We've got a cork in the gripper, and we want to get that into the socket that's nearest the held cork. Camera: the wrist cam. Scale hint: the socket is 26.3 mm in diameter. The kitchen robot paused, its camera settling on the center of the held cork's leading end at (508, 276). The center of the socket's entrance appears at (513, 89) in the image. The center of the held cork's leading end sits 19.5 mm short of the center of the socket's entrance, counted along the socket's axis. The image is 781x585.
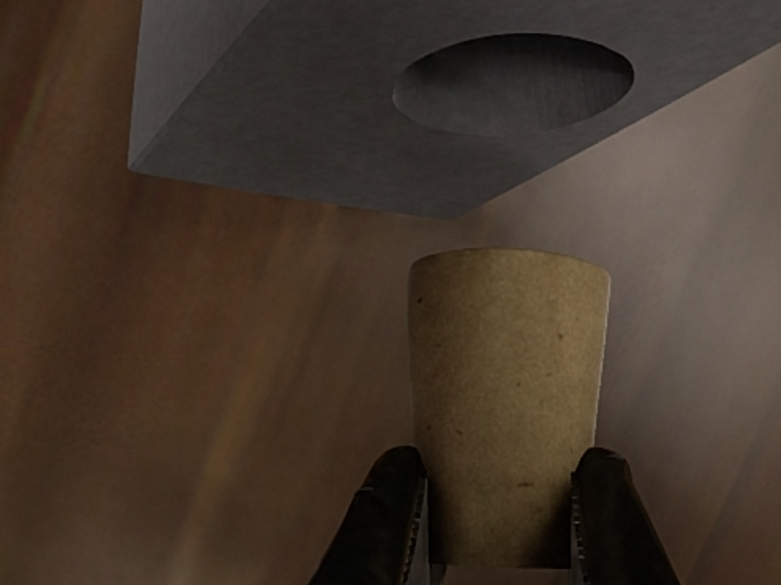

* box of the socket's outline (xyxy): [392, 33, 633, 135]
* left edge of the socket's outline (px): (392, 99)
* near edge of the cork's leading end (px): (505, 245)
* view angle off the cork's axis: 74.5 degrees
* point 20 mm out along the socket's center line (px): (529, 269)
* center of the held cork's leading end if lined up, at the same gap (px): (529, 264)
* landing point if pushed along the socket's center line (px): (494, 107)
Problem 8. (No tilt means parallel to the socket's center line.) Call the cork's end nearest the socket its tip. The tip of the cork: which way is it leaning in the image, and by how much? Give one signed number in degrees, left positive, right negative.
-6.5°
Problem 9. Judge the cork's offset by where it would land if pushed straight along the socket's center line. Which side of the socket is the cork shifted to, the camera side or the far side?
The far side, 4.4 mm.
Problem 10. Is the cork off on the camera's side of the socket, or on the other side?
the other side
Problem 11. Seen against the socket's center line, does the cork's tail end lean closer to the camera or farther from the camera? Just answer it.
closer
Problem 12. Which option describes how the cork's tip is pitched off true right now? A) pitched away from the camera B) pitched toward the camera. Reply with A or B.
A
